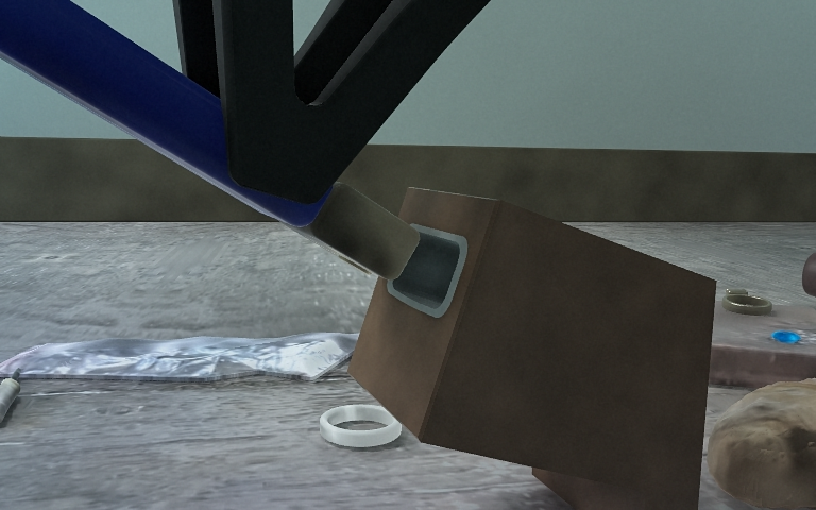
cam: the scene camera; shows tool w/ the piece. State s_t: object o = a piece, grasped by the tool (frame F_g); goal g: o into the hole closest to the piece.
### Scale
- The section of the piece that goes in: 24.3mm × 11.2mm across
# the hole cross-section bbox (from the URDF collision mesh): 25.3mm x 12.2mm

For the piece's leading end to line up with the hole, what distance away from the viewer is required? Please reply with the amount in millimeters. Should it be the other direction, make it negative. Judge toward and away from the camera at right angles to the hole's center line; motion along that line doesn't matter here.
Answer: -9
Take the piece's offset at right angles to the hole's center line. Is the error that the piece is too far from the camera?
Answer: Yes
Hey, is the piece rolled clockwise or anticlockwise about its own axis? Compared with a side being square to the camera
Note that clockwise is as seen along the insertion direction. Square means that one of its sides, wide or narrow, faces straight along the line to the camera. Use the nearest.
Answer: anticlockwise
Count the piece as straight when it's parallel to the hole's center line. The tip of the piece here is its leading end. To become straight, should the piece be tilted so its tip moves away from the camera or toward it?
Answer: It should be tilted so its tip moves toward the camera.
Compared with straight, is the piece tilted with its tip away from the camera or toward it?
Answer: It's tilted with its tip away from the camera.
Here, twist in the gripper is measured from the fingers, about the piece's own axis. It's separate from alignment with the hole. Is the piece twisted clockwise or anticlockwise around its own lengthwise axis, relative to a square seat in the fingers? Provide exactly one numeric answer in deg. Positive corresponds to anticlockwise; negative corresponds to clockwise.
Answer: 1
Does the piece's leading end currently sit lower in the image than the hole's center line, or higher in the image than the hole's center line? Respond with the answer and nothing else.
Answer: higher
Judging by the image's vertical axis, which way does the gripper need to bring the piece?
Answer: Down
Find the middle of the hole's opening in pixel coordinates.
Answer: (423, 267)
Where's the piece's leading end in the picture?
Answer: (384, 251)
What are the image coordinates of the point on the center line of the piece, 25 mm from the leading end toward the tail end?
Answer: (275, 183)
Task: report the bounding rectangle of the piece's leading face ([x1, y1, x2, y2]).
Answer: [351, 221, 423, 282]
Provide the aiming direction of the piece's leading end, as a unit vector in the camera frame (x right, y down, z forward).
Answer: [0.75, 0.47, 0.47]
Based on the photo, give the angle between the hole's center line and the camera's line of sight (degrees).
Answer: 66
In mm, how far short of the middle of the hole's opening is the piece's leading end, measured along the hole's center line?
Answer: 5 mm
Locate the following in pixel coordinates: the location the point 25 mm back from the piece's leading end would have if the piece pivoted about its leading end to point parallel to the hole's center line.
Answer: (258, 211)
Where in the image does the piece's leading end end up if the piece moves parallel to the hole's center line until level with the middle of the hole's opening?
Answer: (407, 259)
